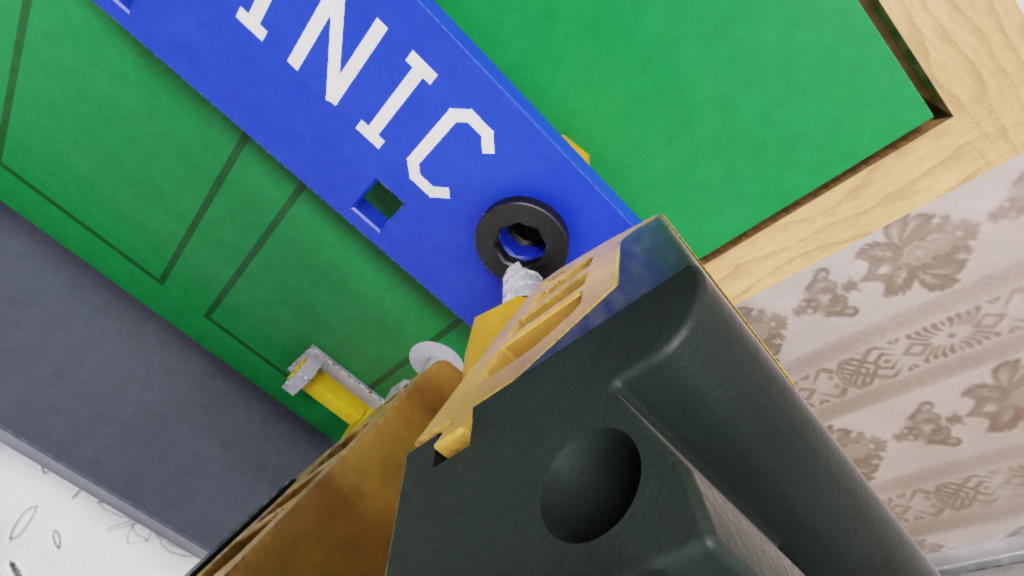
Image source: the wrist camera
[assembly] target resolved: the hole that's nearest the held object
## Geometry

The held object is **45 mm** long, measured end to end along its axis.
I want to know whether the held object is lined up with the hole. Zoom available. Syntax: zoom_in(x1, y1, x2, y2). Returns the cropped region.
zoom_in(430, 200, 580, 350)
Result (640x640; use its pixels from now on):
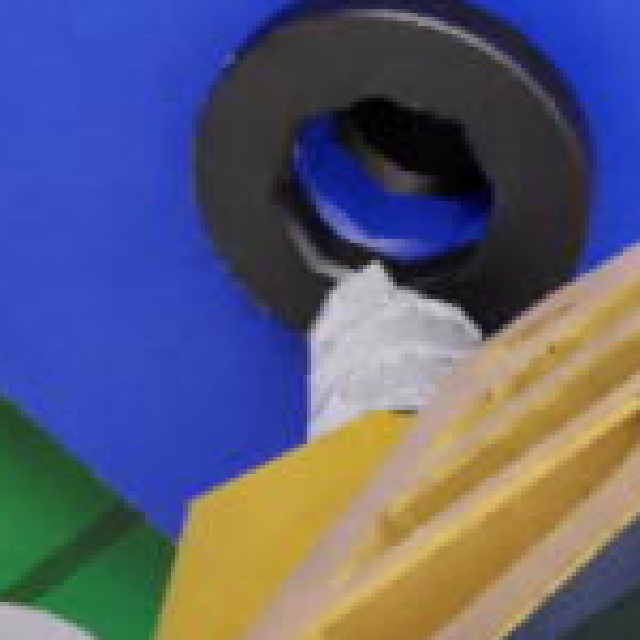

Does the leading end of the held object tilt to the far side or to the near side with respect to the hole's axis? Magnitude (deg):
Far side, 8°

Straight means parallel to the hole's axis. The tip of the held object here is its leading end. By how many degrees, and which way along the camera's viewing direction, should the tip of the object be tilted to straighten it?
8° toward the camera

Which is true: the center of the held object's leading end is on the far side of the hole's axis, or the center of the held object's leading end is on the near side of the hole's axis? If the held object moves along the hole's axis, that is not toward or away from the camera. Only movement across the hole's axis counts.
Far side

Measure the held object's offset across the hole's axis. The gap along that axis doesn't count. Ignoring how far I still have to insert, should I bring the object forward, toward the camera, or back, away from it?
I should bring it forward.

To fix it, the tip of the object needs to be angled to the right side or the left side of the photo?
It needs to be angled to the right side.
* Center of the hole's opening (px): (385, 198)
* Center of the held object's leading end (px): (394, 330)
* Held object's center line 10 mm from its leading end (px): (399, 421)
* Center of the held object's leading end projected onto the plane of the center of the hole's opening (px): (402, 309)
